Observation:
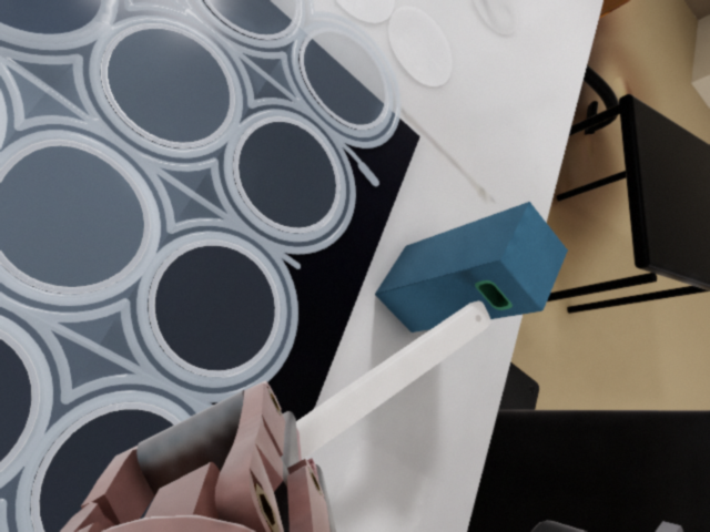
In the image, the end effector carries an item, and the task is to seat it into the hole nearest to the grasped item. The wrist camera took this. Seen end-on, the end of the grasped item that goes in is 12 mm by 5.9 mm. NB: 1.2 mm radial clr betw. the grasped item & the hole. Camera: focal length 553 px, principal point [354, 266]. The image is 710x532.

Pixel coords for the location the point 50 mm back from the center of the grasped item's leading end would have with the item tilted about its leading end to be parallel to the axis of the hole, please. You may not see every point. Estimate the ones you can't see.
[435, 411]

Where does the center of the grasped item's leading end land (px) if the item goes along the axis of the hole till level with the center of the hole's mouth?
[492, 294]

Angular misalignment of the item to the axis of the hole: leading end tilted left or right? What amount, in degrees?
right, 21.7°

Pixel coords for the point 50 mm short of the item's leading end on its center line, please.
[397, 371]

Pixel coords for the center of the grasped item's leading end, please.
[484, 311]

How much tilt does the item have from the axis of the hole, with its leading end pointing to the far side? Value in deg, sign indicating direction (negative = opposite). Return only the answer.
8.0

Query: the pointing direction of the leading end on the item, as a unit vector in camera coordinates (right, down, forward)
[0.76, -0.41, 0.50]

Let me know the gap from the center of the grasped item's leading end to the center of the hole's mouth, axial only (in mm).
9.5 mm

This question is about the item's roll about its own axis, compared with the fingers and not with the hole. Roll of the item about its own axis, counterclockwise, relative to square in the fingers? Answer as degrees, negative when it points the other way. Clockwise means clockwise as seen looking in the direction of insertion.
-0.2

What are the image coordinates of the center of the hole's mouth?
[493, 295]

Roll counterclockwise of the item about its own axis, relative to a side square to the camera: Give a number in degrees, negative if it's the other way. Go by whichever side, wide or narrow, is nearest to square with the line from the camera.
-18.6
